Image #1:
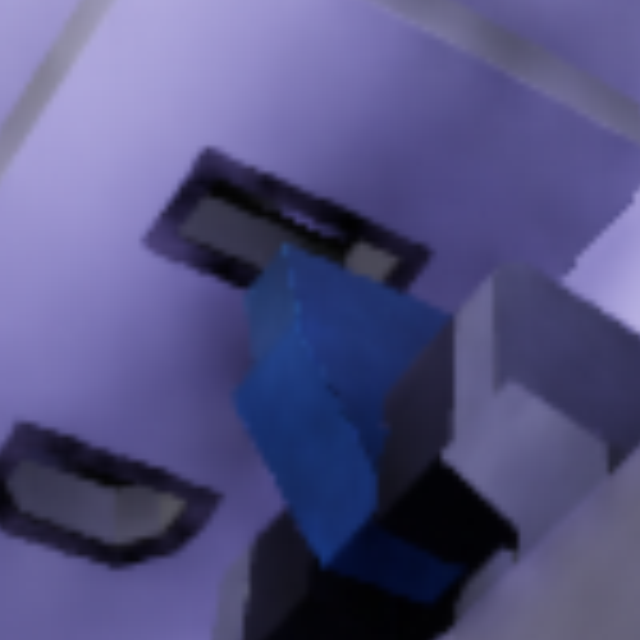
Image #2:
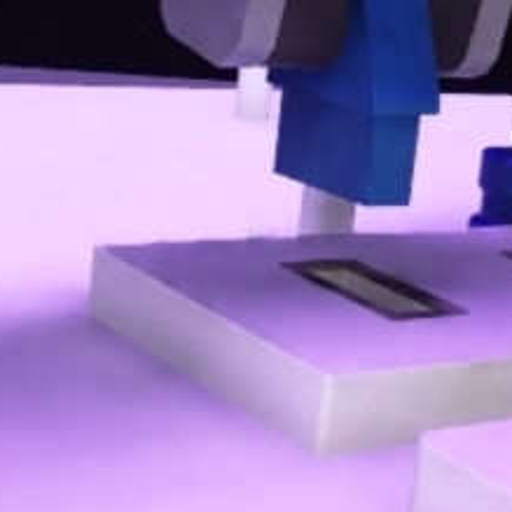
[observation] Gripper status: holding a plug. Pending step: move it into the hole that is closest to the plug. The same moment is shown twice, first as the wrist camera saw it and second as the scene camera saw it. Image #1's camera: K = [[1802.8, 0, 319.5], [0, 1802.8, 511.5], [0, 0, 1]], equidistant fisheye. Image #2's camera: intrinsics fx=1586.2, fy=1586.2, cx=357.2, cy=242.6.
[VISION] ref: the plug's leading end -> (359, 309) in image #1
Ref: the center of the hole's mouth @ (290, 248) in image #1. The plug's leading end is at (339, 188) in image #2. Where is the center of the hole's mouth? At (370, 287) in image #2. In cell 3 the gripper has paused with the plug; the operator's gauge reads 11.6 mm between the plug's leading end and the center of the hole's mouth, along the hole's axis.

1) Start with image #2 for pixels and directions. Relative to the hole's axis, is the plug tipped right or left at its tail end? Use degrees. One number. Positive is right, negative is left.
-1
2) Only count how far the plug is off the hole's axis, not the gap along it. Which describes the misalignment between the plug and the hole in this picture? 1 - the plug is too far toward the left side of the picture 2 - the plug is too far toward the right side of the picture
1
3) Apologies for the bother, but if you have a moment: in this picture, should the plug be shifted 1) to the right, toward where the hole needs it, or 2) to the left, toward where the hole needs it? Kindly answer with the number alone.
1
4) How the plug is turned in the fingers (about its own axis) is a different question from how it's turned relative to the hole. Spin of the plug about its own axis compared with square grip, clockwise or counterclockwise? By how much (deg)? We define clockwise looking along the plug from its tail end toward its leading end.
Counterclockwise, 1 degree
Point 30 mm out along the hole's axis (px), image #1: (328, 493)
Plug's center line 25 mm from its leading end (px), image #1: (405, 532)
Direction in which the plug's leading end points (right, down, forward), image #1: [-0.12, -0.73, 0.67]
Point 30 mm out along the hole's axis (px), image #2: (403, 36)
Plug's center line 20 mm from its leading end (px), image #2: (359, 17)
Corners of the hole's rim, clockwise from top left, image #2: (298, 266), (347, 263), (446, 309), (395, 313)
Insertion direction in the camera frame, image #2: [-0.12, 0.97, 0.23]
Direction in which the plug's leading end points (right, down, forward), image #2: [-0.11, 0.97, 0.22]
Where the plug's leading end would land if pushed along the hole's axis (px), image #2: (327, 283)
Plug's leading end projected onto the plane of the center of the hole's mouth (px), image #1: (342, 223)
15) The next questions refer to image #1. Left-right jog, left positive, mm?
4.9 mm
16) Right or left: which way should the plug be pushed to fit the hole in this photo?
It should be pushed to the left.
